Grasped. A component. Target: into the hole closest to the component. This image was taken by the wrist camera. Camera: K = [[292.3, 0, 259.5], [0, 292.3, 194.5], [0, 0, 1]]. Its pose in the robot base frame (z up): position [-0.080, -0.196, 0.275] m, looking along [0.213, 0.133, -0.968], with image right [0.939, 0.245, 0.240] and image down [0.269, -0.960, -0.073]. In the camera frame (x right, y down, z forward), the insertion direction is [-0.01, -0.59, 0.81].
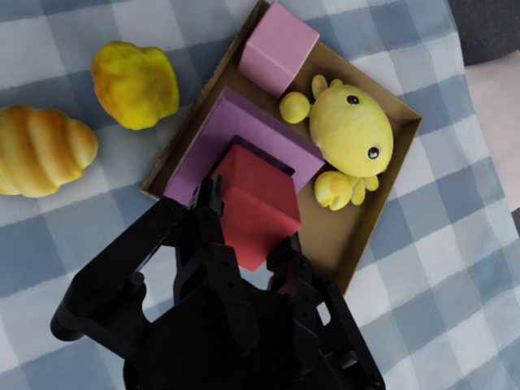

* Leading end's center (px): (245, 185)
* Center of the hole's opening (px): (246, 179)
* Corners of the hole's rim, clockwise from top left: (234, 133), (296, 170), (255, 217), (198, 187)
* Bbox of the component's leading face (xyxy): [198, 141, 294, 221]
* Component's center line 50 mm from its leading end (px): (244, 234)
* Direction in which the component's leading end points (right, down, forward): [-0.02, -0.59, 0.80]
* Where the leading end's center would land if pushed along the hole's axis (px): (245, 183)
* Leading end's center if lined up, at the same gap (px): (246, 181)
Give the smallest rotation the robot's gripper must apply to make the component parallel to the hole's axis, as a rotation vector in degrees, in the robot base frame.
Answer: [0, 0, 0]
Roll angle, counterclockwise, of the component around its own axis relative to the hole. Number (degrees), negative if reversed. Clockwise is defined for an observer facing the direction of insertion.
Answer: -1
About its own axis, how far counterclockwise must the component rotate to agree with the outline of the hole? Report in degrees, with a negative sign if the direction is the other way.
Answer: +1
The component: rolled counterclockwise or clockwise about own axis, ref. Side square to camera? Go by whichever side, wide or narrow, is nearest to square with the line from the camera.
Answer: Clockwise
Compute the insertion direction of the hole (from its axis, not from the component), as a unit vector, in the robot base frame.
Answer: [0.00, 0.67, -0.74]
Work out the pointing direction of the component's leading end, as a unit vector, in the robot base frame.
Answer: [-0.01, 0.67, -0.74]
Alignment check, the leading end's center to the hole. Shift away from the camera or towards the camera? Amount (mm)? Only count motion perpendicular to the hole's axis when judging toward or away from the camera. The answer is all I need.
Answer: Towards, 3.7 mm
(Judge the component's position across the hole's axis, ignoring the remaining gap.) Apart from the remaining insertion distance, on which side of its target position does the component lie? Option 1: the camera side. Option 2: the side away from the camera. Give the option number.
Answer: 2
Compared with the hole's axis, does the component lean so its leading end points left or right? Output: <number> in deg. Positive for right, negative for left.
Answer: -1
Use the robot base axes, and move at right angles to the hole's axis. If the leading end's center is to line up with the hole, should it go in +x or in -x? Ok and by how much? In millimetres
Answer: -x, 0.6 mm
